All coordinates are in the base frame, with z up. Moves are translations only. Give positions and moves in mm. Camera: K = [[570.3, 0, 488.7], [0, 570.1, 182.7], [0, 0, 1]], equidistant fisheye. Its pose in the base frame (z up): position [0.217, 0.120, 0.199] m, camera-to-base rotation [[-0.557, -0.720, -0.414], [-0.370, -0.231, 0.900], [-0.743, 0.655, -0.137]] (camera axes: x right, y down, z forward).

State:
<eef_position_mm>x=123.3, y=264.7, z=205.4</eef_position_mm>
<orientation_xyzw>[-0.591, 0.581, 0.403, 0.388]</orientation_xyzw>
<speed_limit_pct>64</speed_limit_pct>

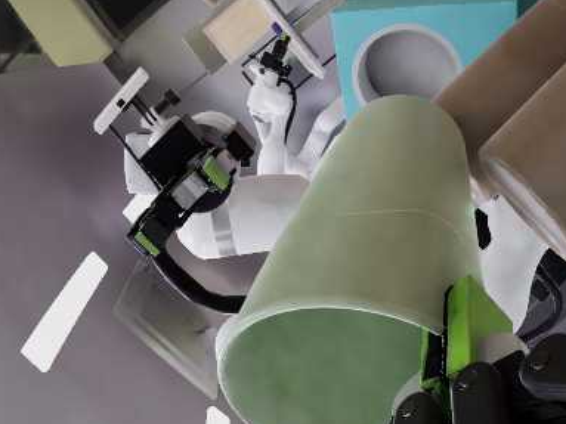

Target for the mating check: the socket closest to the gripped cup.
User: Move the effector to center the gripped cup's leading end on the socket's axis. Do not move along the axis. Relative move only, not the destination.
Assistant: x=7.1, y=3.9, z=8.1
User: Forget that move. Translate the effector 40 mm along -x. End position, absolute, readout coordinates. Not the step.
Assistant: x=83.3, y=264.7, z=205.4
